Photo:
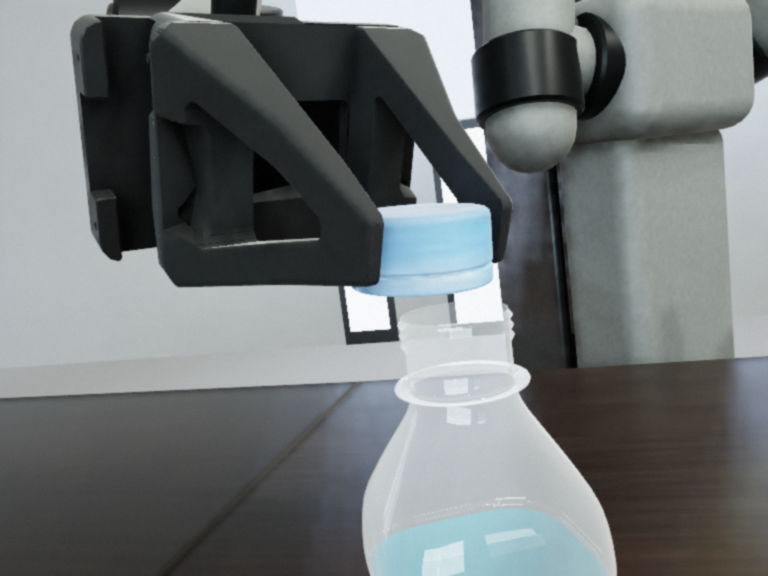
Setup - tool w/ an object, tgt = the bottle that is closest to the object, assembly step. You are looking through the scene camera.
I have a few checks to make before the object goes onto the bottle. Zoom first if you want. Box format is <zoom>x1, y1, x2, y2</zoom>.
<zoom>280, 140, 600, 460</zoom>
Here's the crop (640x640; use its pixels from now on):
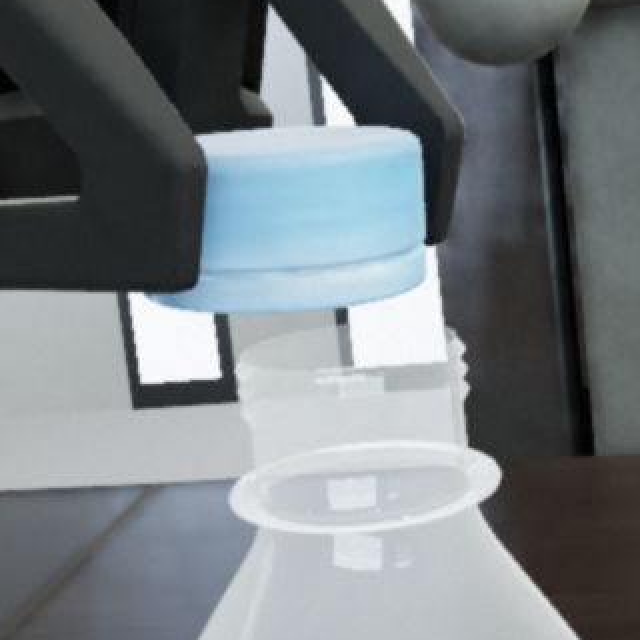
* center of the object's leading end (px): (283, 284)
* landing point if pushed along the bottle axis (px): (295, 377)
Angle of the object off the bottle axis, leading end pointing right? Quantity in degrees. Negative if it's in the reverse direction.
-4
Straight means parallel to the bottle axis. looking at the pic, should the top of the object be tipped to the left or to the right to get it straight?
left
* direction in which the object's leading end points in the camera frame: [0.07, 0.98, 0.20]
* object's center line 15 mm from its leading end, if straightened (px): (267, 146)
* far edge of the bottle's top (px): (343, 328)
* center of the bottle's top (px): (347, 349)
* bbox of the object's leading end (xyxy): [142, 258, 426, 316]
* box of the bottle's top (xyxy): [234, 324, 464, 377]
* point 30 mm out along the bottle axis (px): (318, 92)
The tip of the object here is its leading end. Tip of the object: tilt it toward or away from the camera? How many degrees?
Toward, 3°
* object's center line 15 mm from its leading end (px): (275, 145)
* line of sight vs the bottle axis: 79 deg
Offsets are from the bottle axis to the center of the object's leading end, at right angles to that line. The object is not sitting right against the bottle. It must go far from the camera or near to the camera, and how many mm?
Far from the camera, by 12.0 mm.
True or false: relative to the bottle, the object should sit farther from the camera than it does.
True
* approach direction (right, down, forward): [0.13, 0.98, 0.15]
